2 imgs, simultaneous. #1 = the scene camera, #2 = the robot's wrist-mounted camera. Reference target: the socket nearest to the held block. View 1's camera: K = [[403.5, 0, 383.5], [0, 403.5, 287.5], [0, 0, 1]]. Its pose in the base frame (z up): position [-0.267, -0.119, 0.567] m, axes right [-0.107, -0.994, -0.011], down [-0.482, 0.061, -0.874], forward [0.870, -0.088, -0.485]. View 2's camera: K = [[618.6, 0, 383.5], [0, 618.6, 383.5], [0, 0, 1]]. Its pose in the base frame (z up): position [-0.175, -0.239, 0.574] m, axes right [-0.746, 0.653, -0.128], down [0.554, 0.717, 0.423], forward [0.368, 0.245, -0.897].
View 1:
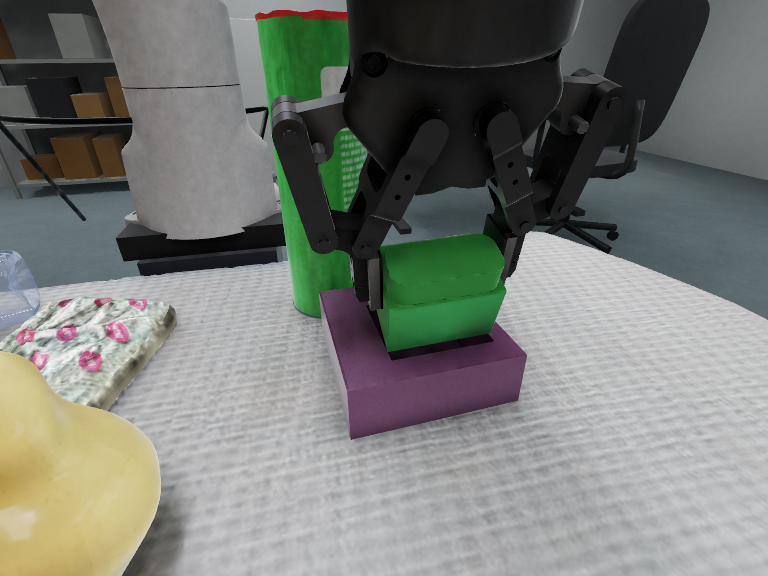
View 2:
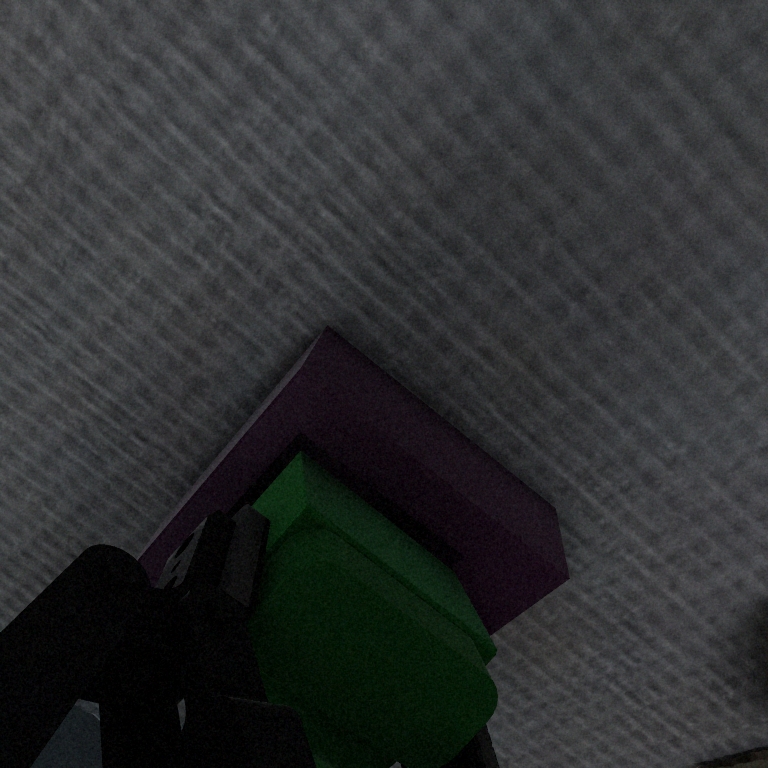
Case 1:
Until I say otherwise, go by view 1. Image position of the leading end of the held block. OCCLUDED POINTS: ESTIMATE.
x=425, y=302
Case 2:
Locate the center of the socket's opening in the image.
x=425, y=322
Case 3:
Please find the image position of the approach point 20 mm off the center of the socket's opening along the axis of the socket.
x=427, y=294
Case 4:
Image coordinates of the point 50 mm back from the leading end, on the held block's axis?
x=434, y=242
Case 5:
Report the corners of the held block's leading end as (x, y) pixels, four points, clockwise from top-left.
x=367, y=274, x=457, y=260, x=490, y=333, x=387, y=352
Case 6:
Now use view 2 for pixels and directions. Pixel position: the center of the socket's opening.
x=324, y=553
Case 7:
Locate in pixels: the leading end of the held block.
x=314, y=588
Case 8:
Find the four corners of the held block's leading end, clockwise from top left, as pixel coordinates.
x=300, y=450, x=455, y=572, x=327, y=713, x=163, y=605
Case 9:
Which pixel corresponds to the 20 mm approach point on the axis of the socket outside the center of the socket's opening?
x=309, y=601
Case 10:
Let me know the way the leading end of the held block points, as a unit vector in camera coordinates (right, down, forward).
[-0.17, -0.20, 0.97]
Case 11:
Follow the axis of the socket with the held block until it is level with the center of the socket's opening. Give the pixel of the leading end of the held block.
x=325, y=554
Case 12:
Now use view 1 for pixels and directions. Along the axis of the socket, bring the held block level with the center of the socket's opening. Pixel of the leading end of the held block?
x=424, y=321
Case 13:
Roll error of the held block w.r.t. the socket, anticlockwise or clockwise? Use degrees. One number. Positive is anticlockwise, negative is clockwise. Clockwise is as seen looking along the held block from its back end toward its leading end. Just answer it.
-3
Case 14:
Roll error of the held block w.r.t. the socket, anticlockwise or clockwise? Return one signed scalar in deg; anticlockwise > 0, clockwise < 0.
-3
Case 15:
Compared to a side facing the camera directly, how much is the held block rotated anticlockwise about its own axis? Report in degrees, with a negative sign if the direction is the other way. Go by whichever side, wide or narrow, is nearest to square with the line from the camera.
23
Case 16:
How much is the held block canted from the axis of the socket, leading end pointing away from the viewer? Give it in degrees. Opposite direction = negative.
21
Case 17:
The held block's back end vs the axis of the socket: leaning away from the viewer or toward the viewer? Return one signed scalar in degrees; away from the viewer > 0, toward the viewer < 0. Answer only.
-21
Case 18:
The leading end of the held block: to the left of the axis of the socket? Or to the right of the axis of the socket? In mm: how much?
left, 0.6 mm
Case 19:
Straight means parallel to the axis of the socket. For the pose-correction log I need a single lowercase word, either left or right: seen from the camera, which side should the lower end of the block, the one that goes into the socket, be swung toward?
right
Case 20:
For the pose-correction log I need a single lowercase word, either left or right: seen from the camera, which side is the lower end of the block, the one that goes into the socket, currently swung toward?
left
